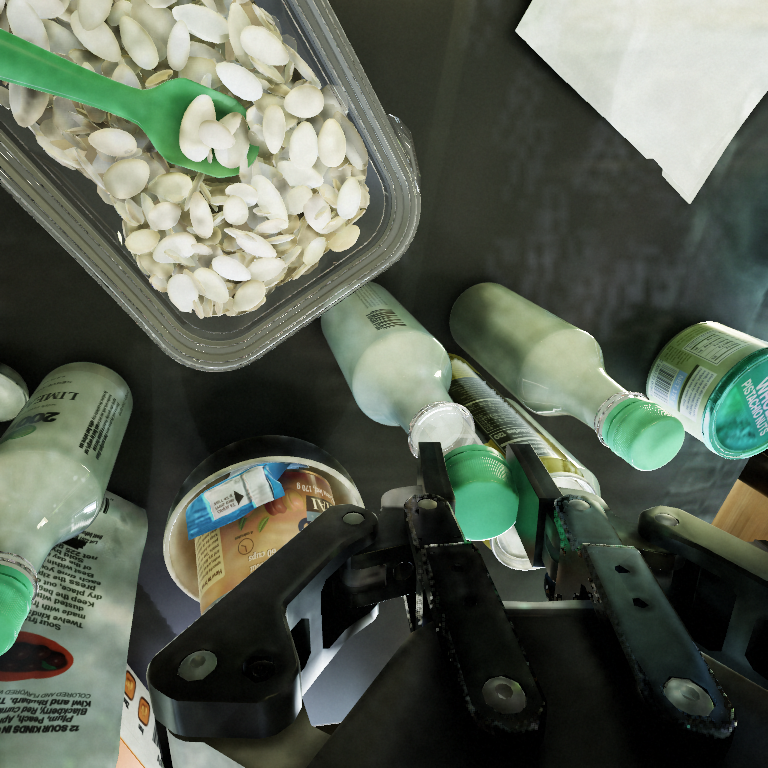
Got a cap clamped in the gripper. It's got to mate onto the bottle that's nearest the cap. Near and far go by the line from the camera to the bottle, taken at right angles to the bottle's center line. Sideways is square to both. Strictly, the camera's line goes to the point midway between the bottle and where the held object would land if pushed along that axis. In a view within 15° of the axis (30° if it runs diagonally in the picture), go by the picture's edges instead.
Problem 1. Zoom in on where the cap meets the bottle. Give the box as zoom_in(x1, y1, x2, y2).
zoom_in(400, 390, 550, 540)
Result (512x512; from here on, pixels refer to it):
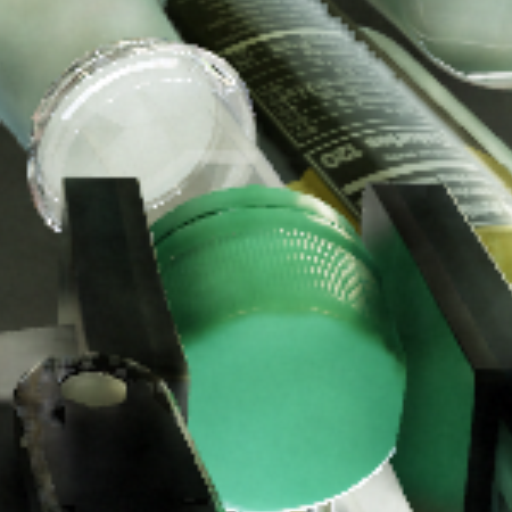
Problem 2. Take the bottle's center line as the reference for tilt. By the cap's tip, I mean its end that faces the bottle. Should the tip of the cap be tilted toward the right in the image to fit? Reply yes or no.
no
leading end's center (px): [244, 290]
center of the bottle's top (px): [201, 232]
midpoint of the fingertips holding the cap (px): [244, 270]
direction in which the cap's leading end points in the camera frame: [0.00, -0.46, 0.89]
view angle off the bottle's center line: 41°
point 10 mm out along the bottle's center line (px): [241, 288]
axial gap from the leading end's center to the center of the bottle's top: 10.5 mm
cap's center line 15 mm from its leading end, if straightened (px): [312, 385]
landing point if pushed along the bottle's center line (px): [201, 231]
